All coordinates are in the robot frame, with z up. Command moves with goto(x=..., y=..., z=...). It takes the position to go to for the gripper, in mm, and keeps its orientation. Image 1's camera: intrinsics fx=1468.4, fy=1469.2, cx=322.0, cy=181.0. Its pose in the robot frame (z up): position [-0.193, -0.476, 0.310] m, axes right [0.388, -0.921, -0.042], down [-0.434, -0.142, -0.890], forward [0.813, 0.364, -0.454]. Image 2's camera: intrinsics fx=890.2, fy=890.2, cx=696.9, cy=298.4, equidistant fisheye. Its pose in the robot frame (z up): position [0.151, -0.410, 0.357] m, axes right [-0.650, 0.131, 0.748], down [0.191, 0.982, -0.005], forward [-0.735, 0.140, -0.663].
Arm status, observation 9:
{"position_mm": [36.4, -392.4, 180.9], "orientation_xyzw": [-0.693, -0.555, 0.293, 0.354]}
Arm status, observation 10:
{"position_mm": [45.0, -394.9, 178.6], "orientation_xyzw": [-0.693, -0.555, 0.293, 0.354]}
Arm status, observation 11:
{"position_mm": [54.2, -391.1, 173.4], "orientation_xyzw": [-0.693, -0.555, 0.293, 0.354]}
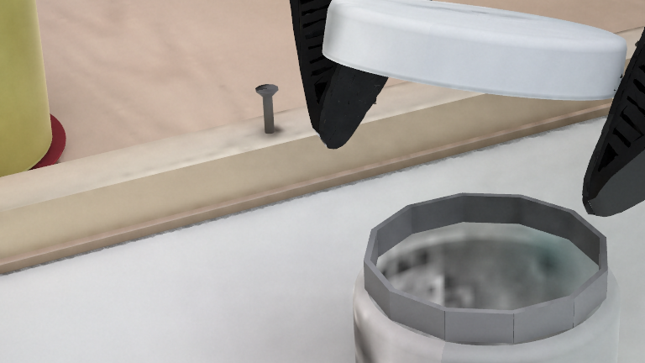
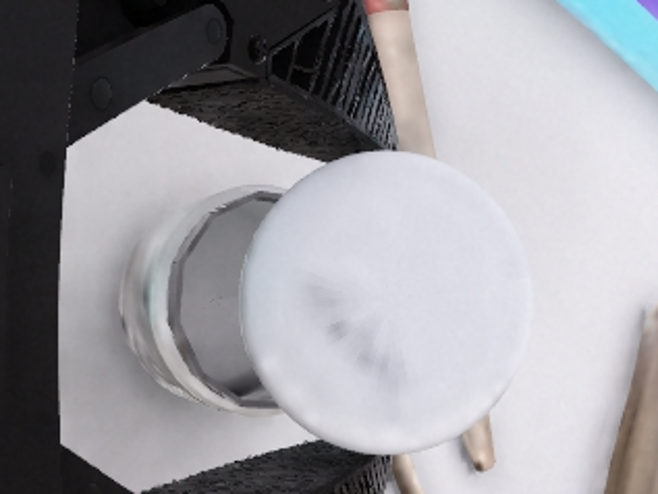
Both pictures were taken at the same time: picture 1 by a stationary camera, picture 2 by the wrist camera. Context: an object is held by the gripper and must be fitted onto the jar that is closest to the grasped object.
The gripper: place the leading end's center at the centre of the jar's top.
goto(x=60.5, y=-392.8, z=129.6)
